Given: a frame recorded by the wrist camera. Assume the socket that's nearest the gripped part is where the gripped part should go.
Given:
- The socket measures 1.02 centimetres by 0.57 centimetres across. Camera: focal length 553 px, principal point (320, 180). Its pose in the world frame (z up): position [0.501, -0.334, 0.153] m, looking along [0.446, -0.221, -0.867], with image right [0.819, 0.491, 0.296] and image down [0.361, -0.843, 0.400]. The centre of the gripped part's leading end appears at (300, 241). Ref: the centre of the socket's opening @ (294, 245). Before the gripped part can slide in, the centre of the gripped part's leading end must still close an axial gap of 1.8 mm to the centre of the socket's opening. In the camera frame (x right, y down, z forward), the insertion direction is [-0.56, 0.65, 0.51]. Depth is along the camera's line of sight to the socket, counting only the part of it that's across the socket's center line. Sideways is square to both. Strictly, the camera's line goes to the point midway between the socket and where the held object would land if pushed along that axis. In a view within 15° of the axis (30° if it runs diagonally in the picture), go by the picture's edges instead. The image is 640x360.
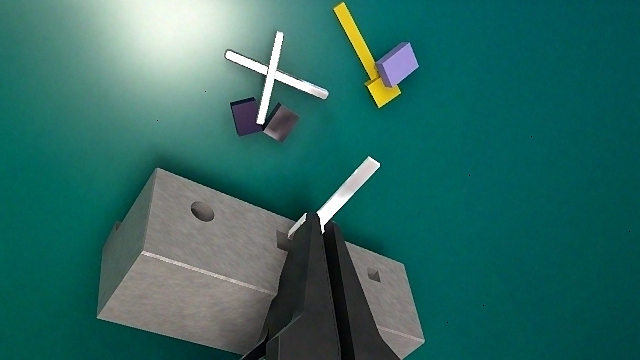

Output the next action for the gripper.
Turn the gripped part 12.3 degrees counterclockwise, as seen from its rear end. Then push it straight in.
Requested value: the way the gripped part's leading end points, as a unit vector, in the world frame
[-0.01, -0.94, -0.35]
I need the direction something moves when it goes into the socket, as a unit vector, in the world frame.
[0.00, -0.94, -0.35]
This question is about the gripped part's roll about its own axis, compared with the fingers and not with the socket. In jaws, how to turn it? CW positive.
-13.3°
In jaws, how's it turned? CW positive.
+13.3°
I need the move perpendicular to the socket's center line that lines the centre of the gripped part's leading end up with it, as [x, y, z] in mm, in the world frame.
[-0.4, 0.0, 0.0]
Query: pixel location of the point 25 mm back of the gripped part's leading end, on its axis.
(365, 172)
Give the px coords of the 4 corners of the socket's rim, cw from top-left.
(276, 229), (311, 243), (313, 261), (277, 247)
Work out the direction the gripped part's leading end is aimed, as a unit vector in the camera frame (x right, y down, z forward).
[-0.57, 0.64, 0.51]
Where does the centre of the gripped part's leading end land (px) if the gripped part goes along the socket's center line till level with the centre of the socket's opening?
(296, 246)
